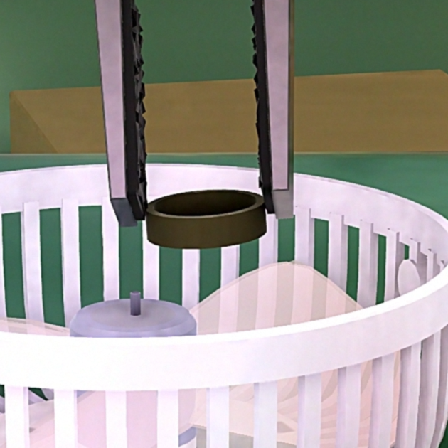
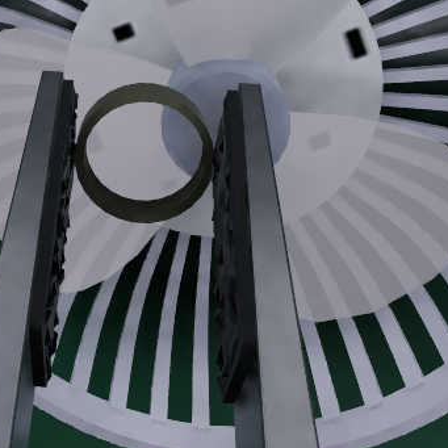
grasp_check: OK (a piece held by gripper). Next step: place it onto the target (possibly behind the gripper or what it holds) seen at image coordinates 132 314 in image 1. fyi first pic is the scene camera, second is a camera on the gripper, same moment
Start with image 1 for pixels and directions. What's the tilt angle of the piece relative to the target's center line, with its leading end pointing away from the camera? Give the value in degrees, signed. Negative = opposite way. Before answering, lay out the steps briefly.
If it were straight, the piece would be seen about 75° from end-on
It's seen about 76° from end-on
Its rear end leans 76 - 75 = 1° away from the camera, so its leading end points toward the camera
So: -1

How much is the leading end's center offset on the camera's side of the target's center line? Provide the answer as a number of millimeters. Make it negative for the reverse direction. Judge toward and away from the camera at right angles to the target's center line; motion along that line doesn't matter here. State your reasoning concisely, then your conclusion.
Image 1: leading end at (207, 233), target at (132, 314)
Image 2: leading end at (144, 147), target at (225, 128)
Let g be the gap along the axis, d the offset away from image 1's camera, and s the offset to the right in image 1
s ≈ 17.9 mm
In image 1 it looks 19.0 mm out along the axis: 0.96 g + 0.29 d = 19.0
In image 2 it looks 2.1 mm out along the axis: 0.31 g + 0.94 d - 0.13 s = 2.1
Solving: g = 20.4 mm, d = -2.0 mm
So: 2.0
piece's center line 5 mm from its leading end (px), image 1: (205, 213)
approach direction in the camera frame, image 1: [0.00, 0.97, 0.26]
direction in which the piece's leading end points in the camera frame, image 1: [0.06, 0.97, 0.24]
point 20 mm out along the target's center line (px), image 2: (228, 157)
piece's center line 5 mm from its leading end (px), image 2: (144, 155)
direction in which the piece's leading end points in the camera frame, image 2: [0.07, -0.30, 0.95]
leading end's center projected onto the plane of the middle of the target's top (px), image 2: (149, 118)
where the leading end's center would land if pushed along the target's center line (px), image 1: (207, 316)
